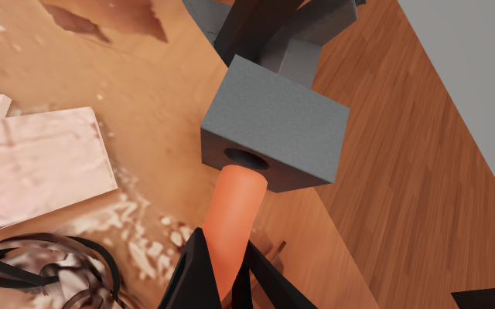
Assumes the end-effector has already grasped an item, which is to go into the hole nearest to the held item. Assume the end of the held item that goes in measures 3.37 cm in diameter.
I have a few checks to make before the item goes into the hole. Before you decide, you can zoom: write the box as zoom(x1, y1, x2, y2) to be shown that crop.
zoom(150, 90, 350, 290)
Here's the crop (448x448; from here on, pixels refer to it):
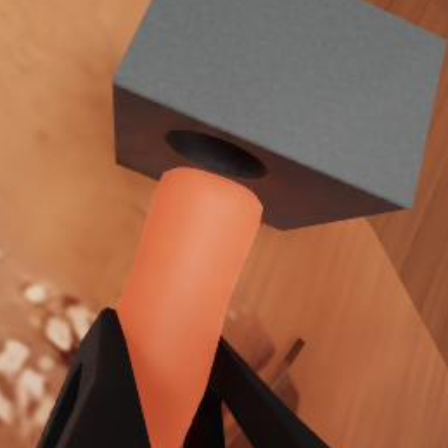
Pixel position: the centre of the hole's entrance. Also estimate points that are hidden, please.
(215, 156)
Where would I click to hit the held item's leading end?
(214, 185)
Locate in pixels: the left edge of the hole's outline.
(163, 136)
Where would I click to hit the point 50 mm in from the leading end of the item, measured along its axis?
(157, 351)
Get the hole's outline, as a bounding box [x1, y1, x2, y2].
[163, 129, 267, 178]
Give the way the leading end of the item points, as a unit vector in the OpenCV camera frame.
[0.32, -0.90, 0.31]
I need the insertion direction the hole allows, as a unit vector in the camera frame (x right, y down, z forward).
[0.34, -0.89, 0.31]
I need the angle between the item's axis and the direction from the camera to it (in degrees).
77°
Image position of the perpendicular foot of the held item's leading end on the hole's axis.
(205, 181)
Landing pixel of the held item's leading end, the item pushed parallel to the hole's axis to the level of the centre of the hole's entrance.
(223, 160)
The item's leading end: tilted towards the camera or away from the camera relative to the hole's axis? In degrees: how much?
0°
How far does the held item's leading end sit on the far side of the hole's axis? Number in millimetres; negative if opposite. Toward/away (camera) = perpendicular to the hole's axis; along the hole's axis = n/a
1.6
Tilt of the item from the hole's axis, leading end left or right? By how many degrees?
left, 1°
